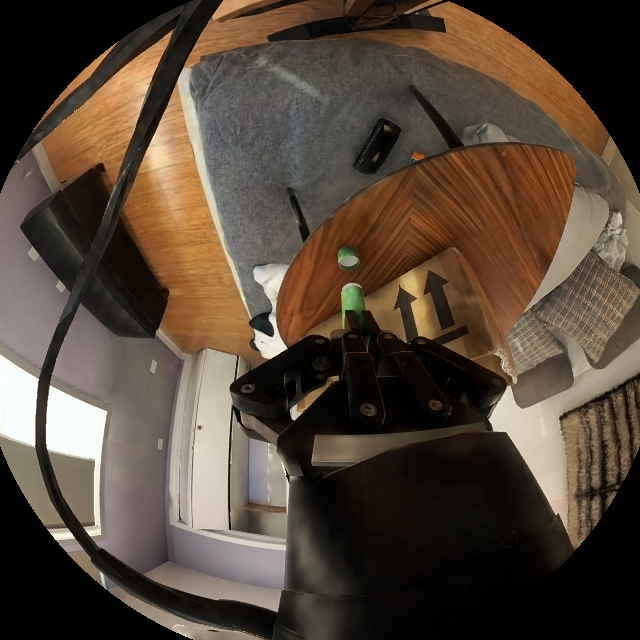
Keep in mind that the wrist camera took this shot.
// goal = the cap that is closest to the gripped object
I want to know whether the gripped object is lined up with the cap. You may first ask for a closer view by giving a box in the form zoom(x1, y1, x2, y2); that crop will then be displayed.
zoom(290, 230, 390, 330)
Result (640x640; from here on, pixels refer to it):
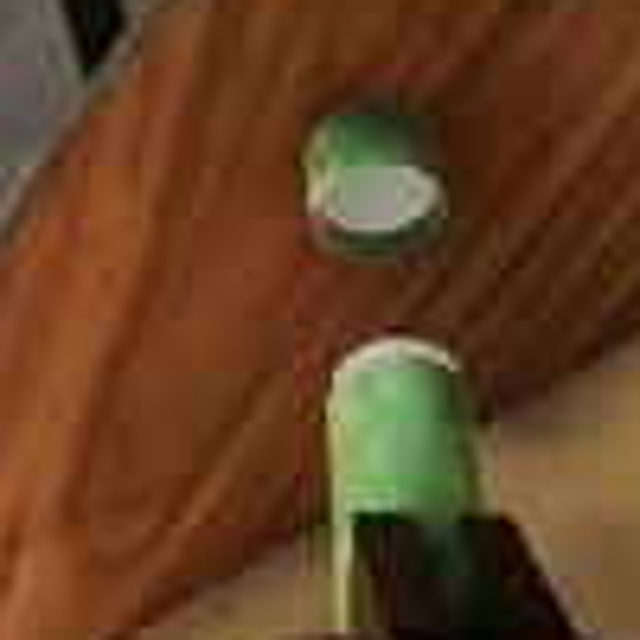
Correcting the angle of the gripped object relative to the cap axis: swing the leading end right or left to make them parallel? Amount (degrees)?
1° left
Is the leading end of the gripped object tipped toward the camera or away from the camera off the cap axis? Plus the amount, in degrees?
1° toward
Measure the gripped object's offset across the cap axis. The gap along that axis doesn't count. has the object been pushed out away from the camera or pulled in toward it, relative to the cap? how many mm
pushed out away from the camera, 7.5 mm
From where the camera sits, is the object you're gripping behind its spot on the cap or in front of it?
Behind
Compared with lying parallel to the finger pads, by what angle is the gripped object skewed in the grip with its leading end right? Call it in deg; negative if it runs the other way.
-1
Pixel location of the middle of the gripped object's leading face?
(395, 374)
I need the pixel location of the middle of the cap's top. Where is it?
(376, 191)
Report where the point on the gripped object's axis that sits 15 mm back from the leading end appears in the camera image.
(405, 469)
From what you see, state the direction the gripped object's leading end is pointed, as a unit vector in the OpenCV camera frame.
[0.00, -0.85, 0.53]
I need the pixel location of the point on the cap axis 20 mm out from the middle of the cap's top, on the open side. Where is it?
(389, 297)
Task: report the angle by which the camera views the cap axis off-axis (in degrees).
43
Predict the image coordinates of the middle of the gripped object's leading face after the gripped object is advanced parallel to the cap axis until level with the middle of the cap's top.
(378, 230)
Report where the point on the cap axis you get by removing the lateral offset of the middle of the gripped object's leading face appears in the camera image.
(393, 335)
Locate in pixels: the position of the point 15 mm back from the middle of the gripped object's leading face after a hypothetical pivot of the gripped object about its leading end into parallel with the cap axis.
(406, 468)
